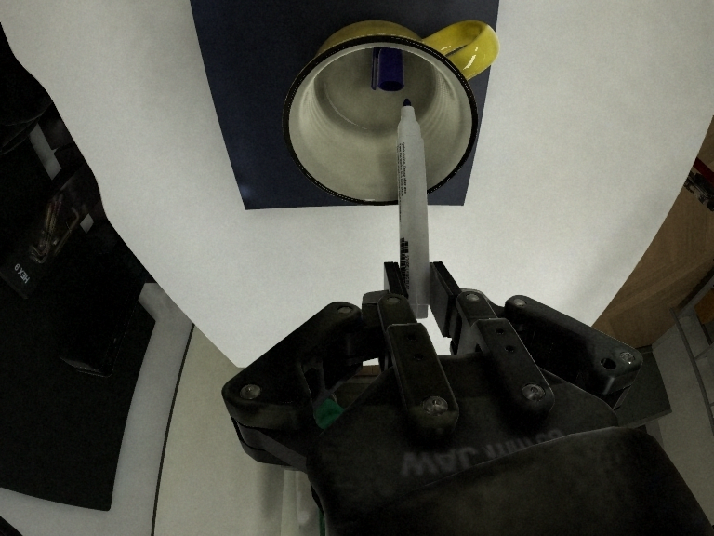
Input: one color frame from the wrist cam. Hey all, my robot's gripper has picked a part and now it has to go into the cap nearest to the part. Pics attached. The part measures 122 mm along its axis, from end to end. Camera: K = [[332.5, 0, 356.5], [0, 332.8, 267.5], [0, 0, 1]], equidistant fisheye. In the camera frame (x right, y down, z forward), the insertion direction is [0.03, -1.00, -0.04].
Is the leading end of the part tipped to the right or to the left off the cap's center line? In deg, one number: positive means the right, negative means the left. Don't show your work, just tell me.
-2.8
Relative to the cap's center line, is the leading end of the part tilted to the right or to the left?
Left
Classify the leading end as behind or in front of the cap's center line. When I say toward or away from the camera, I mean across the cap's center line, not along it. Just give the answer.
In front
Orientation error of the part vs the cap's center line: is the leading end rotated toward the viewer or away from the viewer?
Away
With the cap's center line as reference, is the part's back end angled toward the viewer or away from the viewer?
Toward
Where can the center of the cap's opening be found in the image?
(390,86)
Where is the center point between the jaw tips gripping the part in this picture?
(412,280)
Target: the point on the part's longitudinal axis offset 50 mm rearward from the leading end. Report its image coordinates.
(411,177)
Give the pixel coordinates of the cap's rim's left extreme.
(379,85)
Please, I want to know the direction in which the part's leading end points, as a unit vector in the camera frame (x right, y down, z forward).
[0.00, -1.00, 0.09]
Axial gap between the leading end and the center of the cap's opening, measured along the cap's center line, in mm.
10.1 mm
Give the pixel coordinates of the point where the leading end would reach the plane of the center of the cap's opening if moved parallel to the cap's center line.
(406,83)
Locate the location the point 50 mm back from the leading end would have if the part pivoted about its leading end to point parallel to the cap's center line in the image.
(406,181)
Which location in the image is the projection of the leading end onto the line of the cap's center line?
(390,100)
